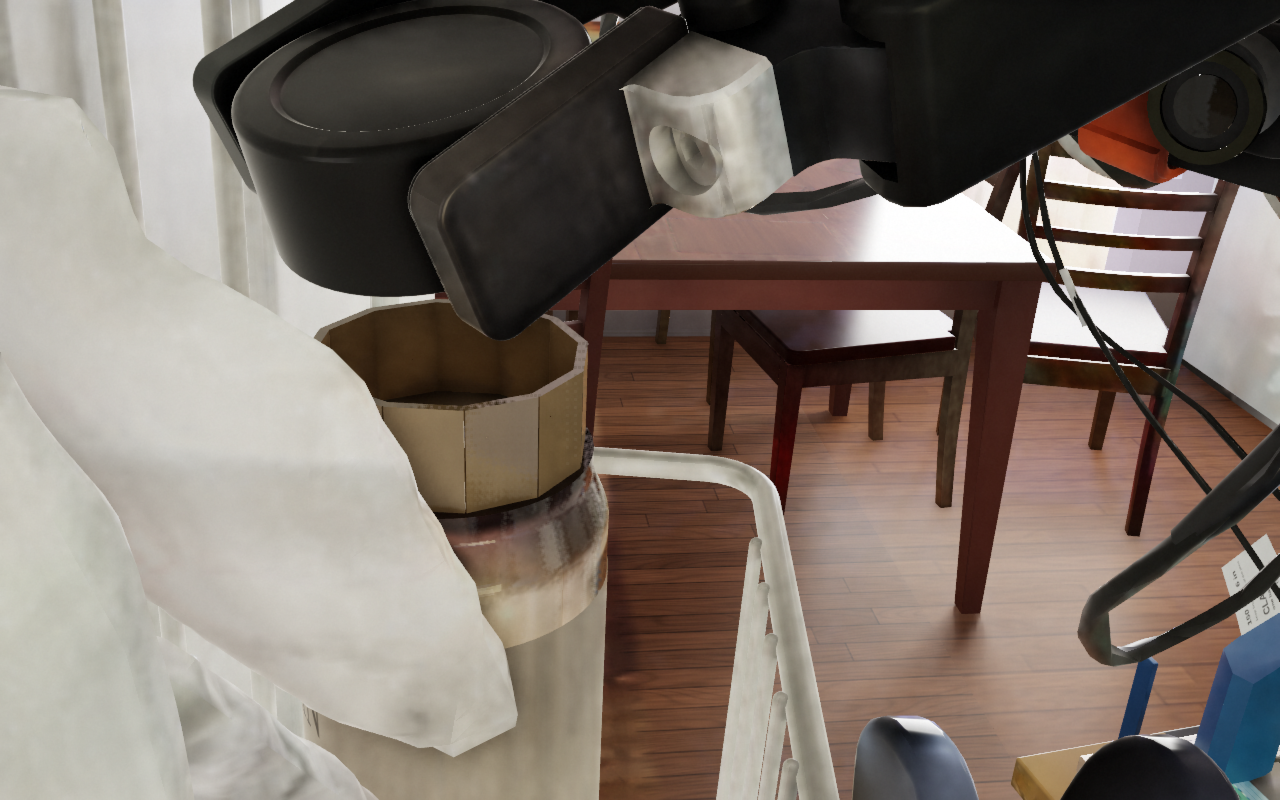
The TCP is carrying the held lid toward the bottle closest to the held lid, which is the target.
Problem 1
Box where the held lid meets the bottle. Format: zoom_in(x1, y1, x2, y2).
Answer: zoom_in(170, 0, 680, 510)
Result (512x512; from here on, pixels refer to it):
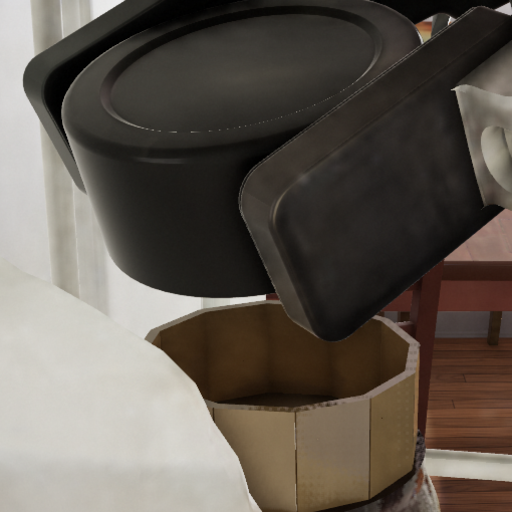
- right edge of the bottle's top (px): (421, 348)
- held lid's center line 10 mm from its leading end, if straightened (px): (275, 123)
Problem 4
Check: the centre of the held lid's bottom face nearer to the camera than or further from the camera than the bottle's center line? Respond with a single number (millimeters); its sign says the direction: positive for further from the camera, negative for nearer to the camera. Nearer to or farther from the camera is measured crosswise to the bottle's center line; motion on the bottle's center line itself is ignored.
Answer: 0.4
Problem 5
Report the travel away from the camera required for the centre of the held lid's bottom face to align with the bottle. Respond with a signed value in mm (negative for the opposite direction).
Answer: -0.4
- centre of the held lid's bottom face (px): (276, 200)
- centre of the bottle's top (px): (280, 349)
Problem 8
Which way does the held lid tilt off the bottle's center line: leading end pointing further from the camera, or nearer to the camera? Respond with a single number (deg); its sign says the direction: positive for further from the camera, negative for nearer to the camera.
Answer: 13
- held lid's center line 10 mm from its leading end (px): (258, 130)
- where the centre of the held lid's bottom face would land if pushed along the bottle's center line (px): (277, 348)
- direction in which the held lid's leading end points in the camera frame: [0.12, 0.77, 0.62]
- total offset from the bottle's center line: 0.5 mm
